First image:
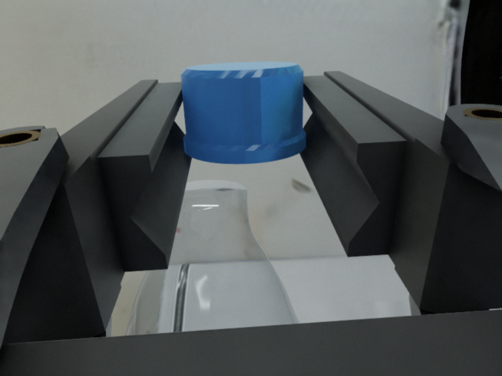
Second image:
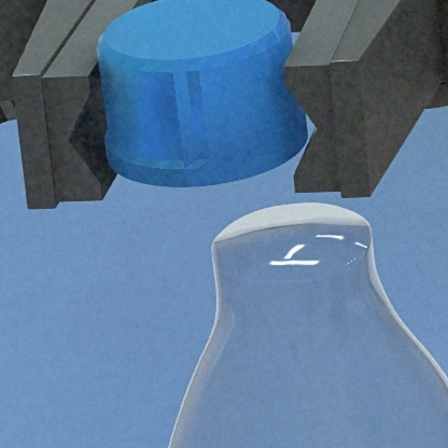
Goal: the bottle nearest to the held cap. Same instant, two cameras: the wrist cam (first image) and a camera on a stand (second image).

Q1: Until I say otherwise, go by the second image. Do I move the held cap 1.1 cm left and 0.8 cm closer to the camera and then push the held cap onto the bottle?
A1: No. That move goes the wrong way. Swing the held cap's rear end 3° closer to the camera, pivoting on its bottom. Move the held cap 1.1 cm right and 0.8 cm closer to the camera. Then push it straight on.
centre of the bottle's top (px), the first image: (203, 192)
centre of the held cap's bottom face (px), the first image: (245, 145)
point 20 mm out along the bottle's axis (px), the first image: (198, 125)
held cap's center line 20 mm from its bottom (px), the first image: (241, 69)
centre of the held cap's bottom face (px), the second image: (207, 145)
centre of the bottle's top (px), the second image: (291, 240)
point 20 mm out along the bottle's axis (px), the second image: (276, 129)
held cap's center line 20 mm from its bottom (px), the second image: (192, 30)
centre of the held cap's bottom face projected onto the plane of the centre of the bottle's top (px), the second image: (218, 226)
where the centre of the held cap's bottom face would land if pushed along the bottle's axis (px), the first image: (247, 197)

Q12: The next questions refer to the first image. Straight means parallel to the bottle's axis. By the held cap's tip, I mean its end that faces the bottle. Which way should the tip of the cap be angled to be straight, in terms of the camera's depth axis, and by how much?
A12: Toward the camera, 3°

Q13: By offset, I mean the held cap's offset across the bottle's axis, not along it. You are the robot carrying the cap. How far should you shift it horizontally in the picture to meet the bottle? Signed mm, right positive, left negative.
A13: -13 mm

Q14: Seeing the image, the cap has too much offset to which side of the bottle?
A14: The right
